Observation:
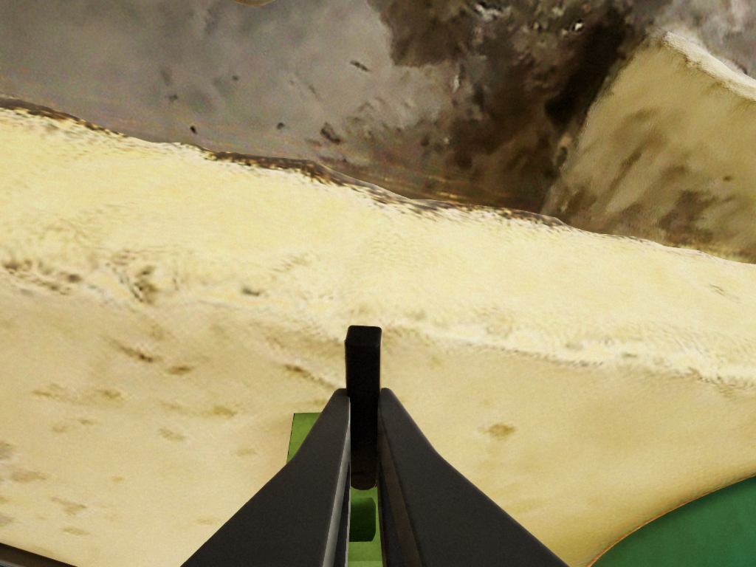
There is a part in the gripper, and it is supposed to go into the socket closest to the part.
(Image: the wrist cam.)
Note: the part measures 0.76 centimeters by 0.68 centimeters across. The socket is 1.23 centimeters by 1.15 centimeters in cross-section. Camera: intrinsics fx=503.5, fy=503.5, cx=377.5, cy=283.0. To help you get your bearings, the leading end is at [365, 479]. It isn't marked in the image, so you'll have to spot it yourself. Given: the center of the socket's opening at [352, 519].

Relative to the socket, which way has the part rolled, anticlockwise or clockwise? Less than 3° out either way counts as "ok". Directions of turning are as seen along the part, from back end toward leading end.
Clockwise

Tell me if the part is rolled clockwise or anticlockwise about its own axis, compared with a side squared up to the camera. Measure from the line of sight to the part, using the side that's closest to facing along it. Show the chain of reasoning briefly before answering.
Across its leading end, its midline runs from [351, 477] to [379, 480]
Square to the camera, that would run from [351, 479] to [379, 478]
So it's rolled about 7° clockwise
Answer: Clockwise

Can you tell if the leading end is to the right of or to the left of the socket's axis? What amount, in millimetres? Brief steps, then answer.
Leading end at [365, 479], socket at [352, 519]
Gap along the axis ≈ 15.7 mm
Pushed straight in, it lands at [369, 509]
Its miss has a component of 18.2 px to the right
Scale that way ≈ 3.79 px/mm
Offset = 18.2 / 3.79 = 4.8 mm
Answer: Right, 4.8 mm

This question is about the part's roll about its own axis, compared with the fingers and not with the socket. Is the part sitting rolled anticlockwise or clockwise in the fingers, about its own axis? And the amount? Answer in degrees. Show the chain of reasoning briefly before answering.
Across its leading end, its midline runs from [351, 477] to [379, 480]
Square in the fingers, that would run from [351, 479] to [379, 478]
So it's rolled about 7° clockwise
Answer: Clockwise, 7°

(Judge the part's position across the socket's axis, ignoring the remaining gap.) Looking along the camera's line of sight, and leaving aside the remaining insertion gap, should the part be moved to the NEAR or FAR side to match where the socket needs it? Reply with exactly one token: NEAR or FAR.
NEAR

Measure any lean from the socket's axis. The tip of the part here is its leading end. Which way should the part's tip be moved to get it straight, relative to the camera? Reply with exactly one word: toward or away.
away

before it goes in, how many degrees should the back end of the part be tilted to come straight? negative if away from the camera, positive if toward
+5°

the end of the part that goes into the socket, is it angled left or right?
left

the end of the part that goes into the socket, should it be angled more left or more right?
right
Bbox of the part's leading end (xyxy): [350, 466, 379, 492]
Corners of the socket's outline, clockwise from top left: [330, 498], [375, 497], [375, 541], [327, 542]
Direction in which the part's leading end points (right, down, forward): [-0.01, 0.83, 0.56]
